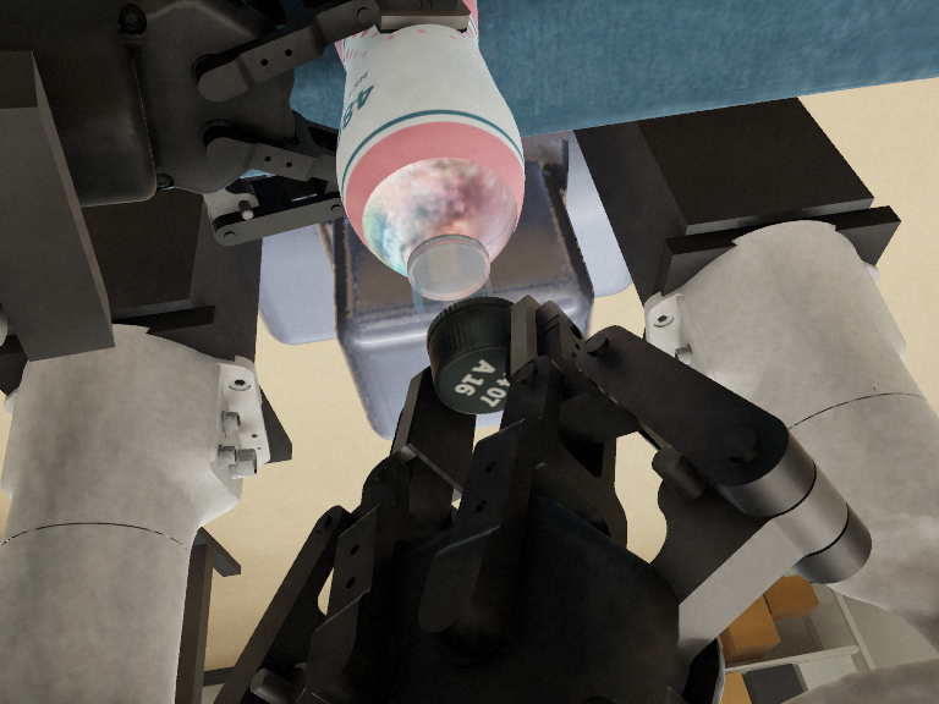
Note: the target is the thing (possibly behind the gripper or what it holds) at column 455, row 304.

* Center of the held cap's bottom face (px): (478, 335)
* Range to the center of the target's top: 20.9 cm
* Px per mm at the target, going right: 3.3
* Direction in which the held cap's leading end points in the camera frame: [-0.15, -0.72, 0.68]
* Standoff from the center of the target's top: 14 mm
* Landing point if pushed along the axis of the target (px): (471, 300)
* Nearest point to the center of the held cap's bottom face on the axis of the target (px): (461, 339)
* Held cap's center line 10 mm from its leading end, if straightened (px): (483, 362)

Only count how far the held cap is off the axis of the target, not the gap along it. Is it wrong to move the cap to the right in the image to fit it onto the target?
Yes

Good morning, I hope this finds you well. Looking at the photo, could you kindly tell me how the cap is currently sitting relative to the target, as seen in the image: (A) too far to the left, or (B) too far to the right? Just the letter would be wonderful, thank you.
B

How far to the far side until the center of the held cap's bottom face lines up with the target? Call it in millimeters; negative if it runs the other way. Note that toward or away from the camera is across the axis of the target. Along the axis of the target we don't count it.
0

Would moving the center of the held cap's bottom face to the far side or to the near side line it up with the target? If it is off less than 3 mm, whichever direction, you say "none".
none

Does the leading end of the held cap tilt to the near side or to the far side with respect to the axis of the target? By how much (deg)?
6° to the far side

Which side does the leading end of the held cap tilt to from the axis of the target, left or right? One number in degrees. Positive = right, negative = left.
-1
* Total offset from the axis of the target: 5 mm
